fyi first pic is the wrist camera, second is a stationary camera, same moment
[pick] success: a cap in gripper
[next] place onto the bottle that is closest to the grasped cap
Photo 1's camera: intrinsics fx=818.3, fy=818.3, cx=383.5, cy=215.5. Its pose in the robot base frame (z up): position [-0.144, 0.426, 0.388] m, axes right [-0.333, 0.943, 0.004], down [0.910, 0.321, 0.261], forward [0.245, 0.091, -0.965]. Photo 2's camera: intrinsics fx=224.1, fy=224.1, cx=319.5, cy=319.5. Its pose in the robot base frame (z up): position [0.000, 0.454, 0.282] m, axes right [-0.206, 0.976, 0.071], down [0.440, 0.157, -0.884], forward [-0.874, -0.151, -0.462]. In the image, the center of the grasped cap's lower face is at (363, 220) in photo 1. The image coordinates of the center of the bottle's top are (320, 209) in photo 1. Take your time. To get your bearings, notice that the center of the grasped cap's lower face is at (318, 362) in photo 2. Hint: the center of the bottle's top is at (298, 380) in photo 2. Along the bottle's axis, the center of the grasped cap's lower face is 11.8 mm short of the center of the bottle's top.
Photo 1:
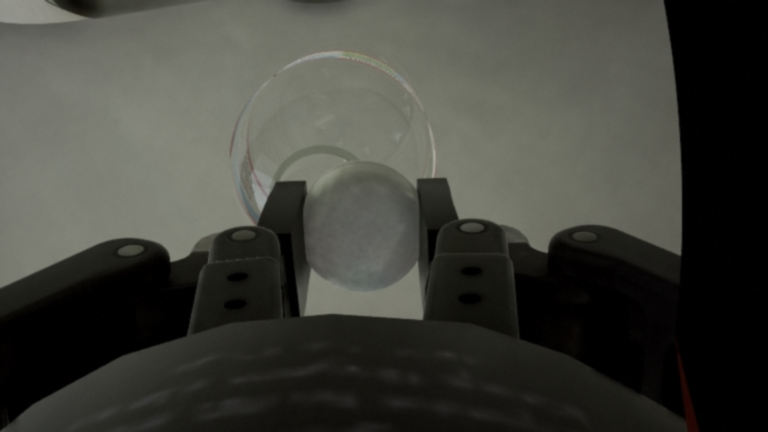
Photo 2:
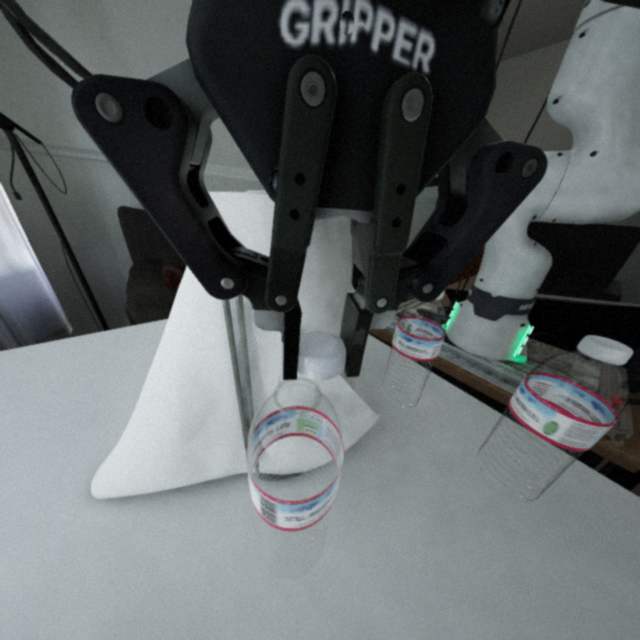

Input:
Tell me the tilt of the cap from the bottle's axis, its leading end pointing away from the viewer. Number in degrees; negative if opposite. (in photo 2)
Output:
1
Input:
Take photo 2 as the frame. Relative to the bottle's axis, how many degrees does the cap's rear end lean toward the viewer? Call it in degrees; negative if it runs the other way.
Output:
1
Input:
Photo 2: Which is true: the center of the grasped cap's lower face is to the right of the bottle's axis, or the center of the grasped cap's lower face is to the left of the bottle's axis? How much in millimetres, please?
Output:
right, 10.5 mm
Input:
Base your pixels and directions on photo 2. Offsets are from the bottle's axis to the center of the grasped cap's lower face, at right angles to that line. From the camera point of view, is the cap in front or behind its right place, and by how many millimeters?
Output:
Behind, 1.9 mm
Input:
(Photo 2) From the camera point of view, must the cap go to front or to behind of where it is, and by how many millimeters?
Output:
To front, 1.9 mm
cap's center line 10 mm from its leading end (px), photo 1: (361, 233)
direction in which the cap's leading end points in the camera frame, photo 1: [0.00, -0.28, 0.96]
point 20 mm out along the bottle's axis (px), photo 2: (299, 350)
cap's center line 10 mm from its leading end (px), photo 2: (320, 346)
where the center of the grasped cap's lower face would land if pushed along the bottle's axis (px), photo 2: (317, 378)
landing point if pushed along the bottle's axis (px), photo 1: (363, 207)
